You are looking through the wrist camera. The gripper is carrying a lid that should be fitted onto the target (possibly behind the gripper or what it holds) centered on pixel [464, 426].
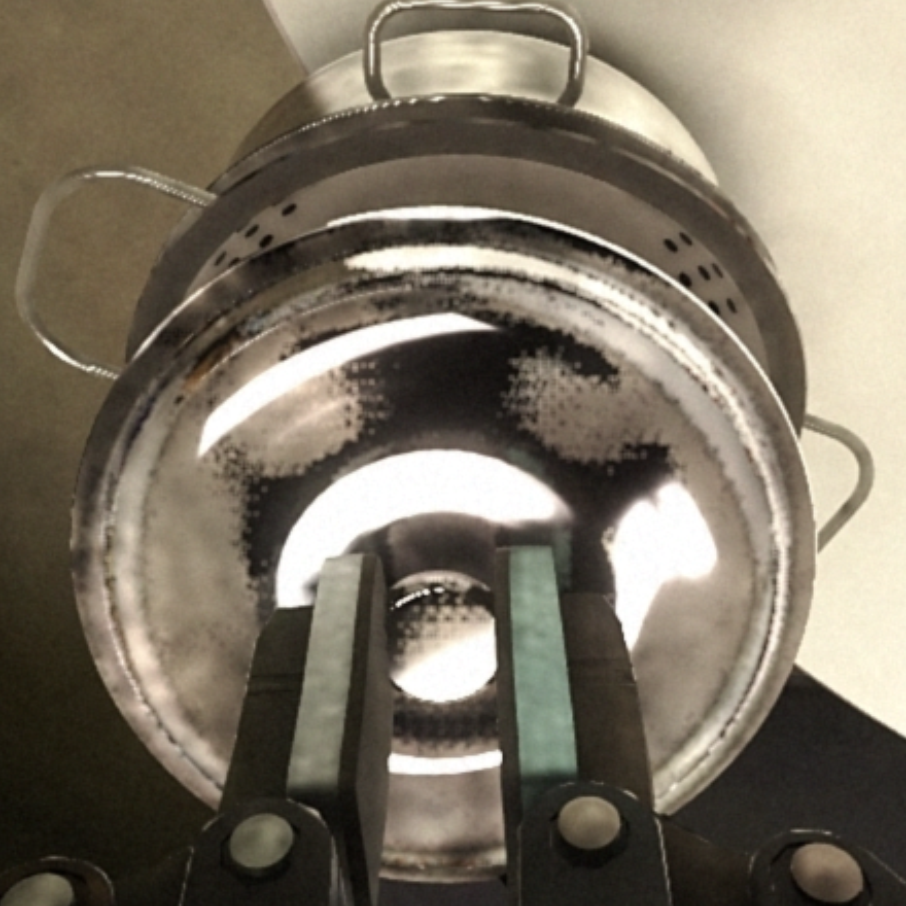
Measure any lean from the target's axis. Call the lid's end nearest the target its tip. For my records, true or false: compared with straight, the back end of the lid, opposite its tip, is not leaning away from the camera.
True

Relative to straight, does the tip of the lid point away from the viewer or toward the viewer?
away

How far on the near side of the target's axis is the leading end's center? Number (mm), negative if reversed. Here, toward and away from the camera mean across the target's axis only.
-1

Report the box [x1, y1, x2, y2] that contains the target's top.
[122, 120, 809, 643]

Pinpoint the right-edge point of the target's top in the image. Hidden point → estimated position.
(803, 441)

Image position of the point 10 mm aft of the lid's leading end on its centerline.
(441, 610)

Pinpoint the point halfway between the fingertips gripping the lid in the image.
(439, 616)

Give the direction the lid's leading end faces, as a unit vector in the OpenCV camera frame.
[0.01, -0.32, 0.95]

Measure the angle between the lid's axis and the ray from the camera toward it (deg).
27.4

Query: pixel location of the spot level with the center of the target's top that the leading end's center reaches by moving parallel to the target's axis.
(450, 428)
